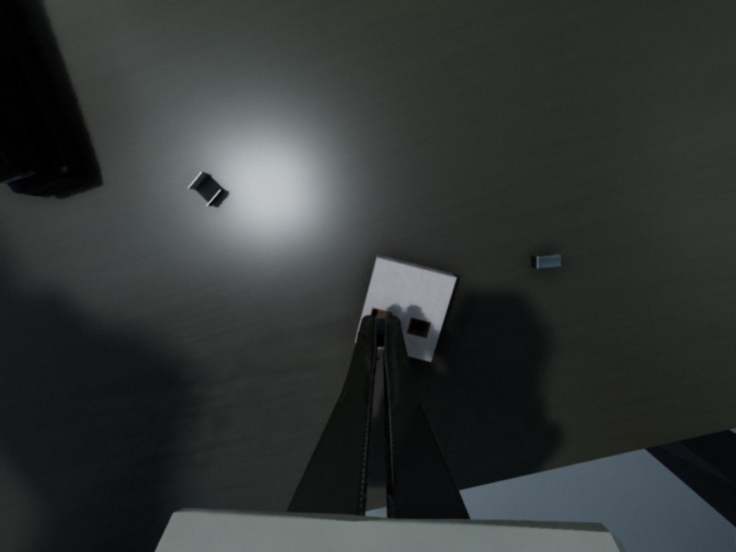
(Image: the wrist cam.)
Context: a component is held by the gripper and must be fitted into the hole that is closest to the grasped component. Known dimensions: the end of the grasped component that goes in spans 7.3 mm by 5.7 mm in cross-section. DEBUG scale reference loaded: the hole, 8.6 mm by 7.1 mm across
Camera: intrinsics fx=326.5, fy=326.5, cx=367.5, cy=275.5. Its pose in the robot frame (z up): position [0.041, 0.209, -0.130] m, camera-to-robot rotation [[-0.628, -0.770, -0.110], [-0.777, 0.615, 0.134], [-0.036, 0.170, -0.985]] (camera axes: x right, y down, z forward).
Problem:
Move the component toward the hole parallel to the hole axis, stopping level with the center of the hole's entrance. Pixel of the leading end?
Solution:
[380, 311]

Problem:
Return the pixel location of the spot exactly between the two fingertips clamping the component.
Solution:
[380, 321]

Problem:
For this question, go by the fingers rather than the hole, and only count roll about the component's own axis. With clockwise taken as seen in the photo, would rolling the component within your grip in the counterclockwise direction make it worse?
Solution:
Yes

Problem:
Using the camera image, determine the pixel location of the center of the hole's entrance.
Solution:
[380, 318]

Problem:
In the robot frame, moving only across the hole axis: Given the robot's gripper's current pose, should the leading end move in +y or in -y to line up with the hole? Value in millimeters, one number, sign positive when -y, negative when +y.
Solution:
-2.1

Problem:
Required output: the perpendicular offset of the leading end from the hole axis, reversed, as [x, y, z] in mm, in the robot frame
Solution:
[-2.5, 2.1, 0.0]

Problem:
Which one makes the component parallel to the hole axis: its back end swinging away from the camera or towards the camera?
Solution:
Towards

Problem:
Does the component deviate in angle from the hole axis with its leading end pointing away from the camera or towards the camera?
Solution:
Towards

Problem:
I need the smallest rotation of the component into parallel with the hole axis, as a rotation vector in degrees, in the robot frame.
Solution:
[10, 11, 0]

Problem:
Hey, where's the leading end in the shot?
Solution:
[380, 323]

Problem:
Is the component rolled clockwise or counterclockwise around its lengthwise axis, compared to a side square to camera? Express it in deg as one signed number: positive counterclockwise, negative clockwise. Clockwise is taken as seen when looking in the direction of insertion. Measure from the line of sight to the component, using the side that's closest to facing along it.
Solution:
11.2

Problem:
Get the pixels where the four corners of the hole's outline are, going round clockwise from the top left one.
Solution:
[373, 308], [391, 313], [387, 327], [369, 322]

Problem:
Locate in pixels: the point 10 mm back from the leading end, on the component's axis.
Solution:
[380, 337]

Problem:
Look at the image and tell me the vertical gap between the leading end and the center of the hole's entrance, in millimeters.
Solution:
17.9 mm

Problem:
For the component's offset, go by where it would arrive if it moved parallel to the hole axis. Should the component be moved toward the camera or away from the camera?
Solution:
away from the camera

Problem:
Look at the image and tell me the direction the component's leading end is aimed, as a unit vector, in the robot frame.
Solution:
[0.19, -0.17, -0.97]

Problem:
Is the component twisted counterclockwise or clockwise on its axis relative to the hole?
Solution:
Counterclockwise

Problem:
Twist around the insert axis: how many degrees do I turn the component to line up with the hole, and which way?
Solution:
24.8°, clockwise

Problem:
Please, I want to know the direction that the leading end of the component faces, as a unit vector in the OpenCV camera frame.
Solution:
[0.04, -0.42, 0.91]

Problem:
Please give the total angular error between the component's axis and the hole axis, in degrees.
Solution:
14.8°
